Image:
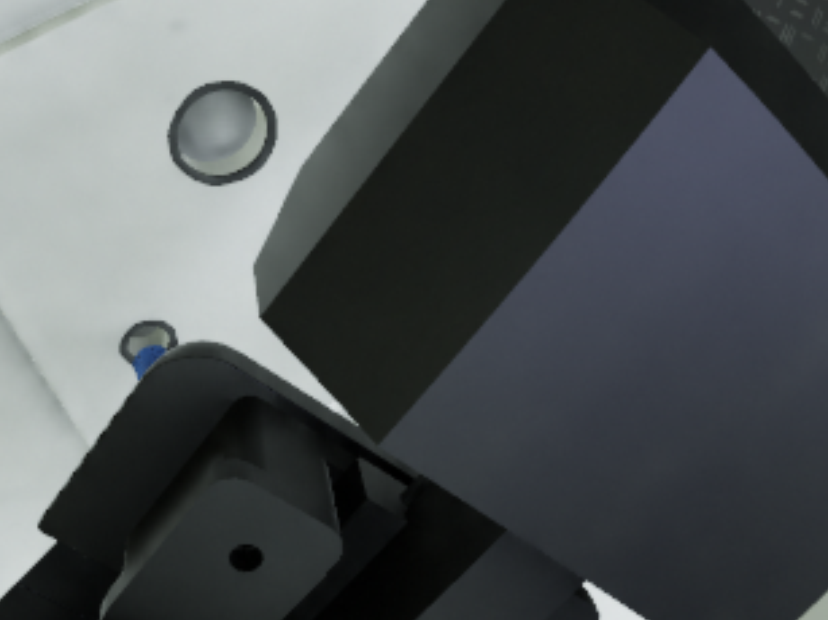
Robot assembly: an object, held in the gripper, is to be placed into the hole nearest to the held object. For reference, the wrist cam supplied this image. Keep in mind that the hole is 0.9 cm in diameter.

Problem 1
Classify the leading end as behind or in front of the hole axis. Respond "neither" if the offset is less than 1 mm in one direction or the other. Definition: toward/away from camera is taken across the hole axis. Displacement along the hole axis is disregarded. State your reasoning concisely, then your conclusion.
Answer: Leading end at (152, 361), hole at (149, 344)
Gap along the axis ≈ 13.8 mm
Pushed straight in, it lands at (138, 324)
Its miss has a component of 21.8 px toward the viewer
Scale that way ≈ 3.84 px/mm
Offset = 21.8 / 3.84 = 5.7 mm
So: in front
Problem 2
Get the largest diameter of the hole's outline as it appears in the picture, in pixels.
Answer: 42 px
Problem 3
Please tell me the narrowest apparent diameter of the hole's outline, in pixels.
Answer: 34 px
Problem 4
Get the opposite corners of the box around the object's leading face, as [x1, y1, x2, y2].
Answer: [132, 344, 171, 377]
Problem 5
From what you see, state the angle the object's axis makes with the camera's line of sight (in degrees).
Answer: 42 degrees
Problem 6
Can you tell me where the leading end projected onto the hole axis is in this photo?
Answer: (162, 381)
